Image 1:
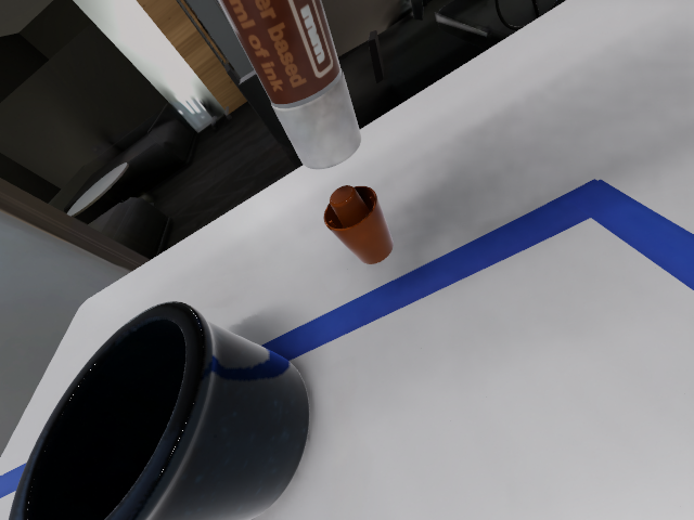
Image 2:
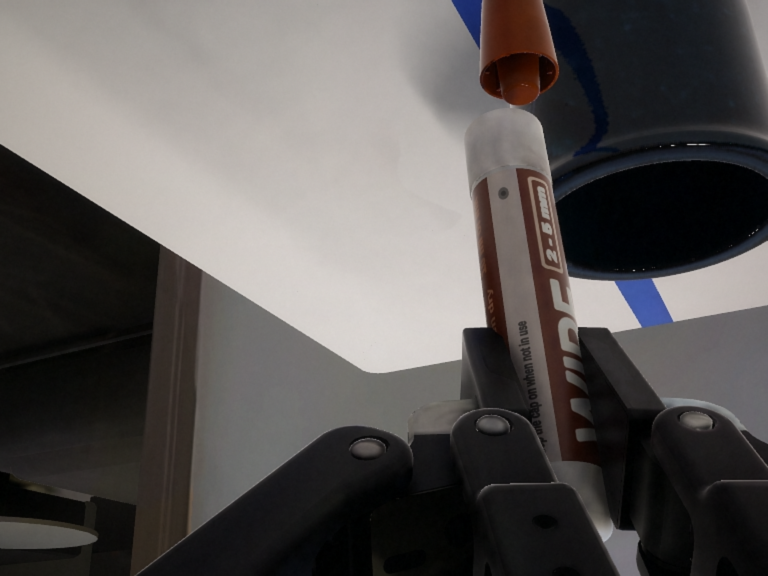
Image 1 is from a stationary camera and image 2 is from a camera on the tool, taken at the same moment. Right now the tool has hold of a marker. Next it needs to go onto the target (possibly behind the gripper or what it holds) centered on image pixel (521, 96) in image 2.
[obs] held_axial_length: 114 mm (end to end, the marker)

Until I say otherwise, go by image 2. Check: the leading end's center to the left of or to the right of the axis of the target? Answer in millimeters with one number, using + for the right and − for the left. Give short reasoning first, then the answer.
Leading end at [502, 135], target at [521, 96]
Gap along the axis ≈ 12.0 mm
Pushed straight on, it lands at [498, 92]
Its miss has a component of 21.8 px to the left
Scale that way ≈ 4.34 px/mm
Offset = 21.8 / 4.34 = 5.0 mm
Final answer: -5.0
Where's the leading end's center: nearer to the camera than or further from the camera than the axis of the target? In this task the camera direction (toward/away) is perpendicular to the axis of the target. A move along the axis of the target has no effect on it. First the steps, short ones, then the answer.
Image 2: leading end at [502, 135], target at [521, 96]
Image 1: leading end at [330, 147], target at [341, 194]
Let g be the gap along the axis, d the offset away from image 2's camera, and s the offset to the right in image 2
s ≈ -5.0 mm
In image 2 it looks 8.1 mm out along the axis: 0.81 g + 0.59 d + 0.01 s = 8.1
In image 1 it looks 4.2 mm across the axis (right is positive): -0.94 d - 0.34 s = 4.2
Solving: g = 12.0 mm, d = -2.7 mm
Final answer: Nearer
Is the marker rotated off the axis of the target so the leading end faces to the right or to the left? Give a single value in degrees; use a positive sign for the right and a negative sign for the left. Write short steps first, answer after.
Leading end at [502, 135]
50 mm back along its center line: [531, 326]
If it were straight, that would be at [521, 341]
The difference has a component of 11.8 px to the right
At about 5.08 px/mm, that's 11.8 / 5.08 = 2.3 mm
Its tail end leans asin(2.3 / 50) = 3° that way, so its leading end points to the left
Final answer: -3
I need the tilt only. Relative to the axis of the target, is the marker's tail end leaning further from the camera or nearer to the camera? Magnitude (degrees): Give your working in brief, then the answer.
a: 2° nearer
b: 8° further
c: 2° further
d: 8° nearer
If it were straight, the marker would be seen about 56° from end-on
It's seen about 48° from end-on
Its tail end leans 56 - 48 = 8° nearer to the camera, so its leading end points further from the camera
Final answer: d
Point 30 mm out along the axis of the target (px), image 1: [279, 95]
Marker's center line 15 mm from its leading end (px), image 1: [307, 91]
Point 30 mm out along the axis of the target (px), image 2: [532, 207]
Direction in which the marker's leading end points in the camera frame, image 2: [-0.04, -0.84, 0.54]
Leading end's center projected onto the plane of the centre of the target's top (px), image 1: [349, 180]
